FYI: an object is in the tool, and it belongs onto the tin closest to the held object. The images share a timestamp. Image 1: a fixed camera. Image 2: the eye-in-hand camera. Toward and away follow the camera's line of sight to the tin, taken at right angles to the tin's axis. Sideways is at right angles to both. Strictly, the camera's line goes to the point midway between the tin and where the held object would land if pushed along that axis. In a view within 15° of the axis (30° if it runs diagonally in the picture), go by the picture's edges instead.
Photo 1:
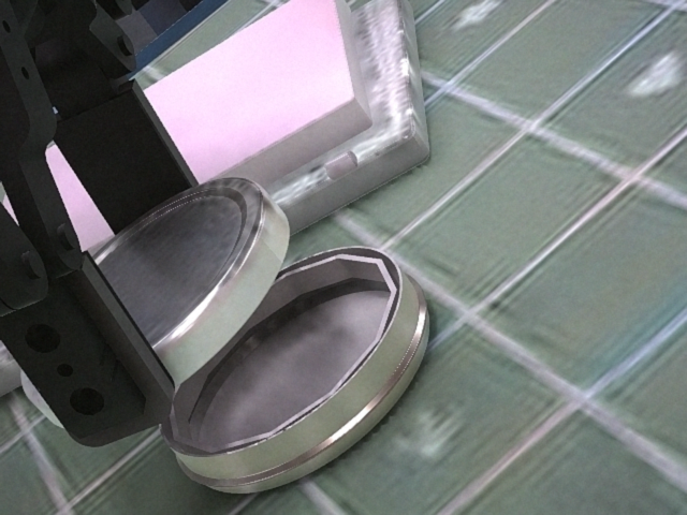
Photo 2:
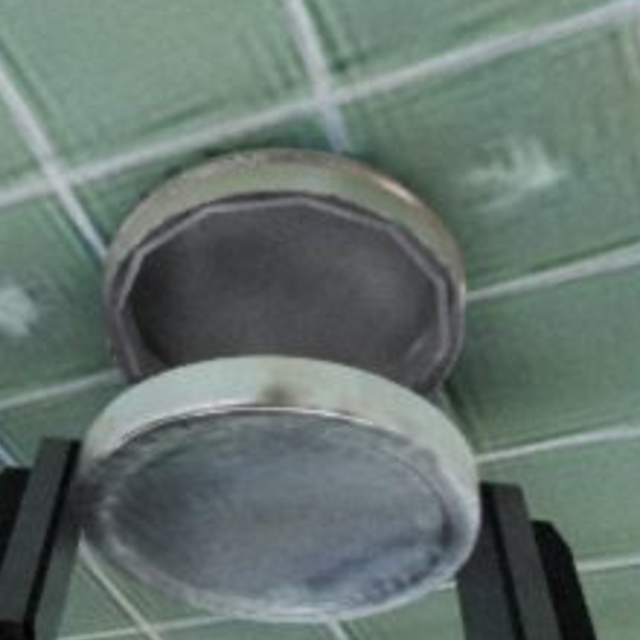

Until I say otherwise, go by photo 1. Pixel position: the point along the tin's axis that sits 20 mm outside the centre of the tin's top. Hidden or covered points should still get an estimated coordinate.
[226, 282]
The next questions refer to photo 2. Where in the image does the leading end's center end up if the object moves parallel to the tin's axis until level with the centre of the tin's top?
[278, 390]
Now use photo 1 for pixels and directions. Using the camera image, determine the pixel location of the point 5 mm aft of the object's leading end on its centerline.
[150, 296]
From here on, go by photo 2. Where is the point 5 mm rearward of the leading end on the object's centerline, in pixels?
[274, 509]
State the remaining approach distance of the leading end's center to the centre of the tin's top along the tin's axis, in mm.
21.1 mm
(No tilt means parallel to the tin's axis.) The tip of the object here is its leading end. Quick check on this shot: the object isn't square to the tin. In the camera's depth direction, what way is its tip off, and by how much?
Toward the camera, 3°
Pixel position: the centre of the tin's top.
[280, 333]
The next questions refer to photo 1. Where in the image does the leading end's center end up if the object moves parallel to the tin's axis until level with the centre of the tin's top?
[220, 379]
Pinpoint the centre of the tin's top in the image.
[277, 346]
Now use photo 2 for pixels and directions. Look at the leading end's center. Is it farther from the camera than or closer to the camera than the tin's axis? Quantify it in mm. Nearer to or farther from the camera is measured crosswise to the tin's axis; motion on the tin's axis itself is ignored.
15.1 mm farther
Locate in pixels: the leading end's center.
[275, 483]
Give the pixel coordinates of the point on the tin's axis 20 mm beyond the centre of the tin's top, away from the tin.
[277, 420]
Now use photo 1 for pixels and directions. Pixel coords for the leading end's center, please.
[165, 312]
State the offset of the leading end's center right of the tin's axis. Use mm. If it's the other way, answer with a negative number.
-14.2
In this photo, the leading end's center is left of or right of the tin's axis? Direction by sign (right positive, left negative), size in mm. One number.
-14.2
